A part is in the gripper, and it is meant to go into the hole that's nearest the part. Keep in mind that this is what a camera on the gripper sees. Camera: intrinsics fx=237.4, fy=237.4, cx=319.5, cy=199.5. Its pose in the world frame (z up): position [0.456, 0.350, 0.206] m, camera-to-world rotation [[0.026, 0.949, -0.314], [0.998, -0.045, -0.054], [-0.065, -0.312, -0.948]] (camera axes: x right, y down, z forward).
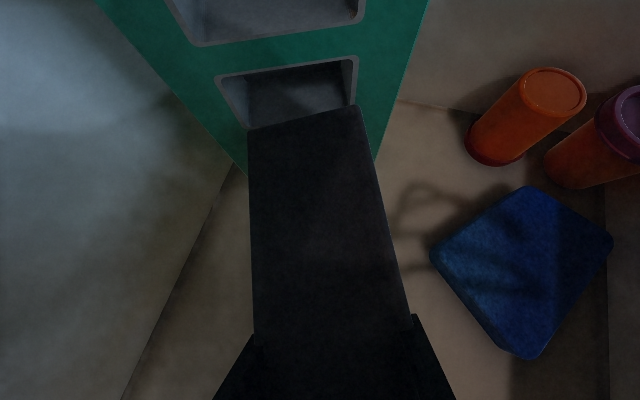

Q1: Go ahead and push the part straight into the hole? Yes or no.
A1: No. Twist the part 8° clockwise, as seen from its back end. Move the part 5.2 mm left and 11.4 mm toward the camera. Then slide it straight in.
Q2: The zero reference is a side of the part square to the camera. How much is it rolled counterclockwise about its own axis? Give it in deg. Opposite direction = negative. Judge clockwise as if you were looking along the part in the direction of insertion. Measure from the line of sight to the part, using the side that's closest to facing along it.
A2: 10
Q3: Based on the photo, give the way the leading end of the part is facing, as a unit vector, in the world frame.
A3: [-0.99, -0.11, -0.01]
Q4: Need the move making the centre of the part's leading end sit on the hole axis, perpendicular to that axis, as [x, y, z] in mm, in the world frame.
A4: [0.4, -4.4, 11.7]
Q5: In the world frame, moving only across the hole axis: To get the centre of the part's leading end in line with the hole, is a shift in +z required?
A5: Yes
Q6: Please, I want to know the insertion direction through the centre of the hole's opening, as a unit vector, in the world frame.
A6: [-1.00, -0.10, 0.00]
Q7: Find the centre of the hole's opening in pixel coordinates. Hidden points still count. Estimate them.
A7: (292, 98)
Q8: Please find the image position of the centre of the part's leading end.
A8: (308, 134)
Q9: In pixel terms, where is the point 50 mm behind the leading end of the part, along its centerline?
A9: (323, 240)
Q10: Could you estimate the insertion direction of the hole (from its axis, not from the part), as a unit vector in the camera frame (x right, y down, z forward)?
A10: [-0.12, -0.94, 0.32]
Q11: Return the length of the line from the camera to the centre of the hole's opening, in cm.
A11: 11.3 cm
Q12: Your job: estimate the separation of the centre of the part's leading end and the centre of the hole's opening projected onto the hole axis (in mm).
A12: 11.2 mm
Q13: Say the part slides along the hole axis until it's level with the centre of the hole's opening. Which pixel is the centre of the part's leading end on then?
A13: (306, 114)
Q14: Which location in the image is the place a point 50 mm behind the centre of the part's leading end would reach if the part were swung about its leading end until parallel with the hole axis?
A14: (321, 240)
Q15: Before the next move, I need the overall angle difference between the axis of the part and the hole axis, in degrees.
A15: 1°
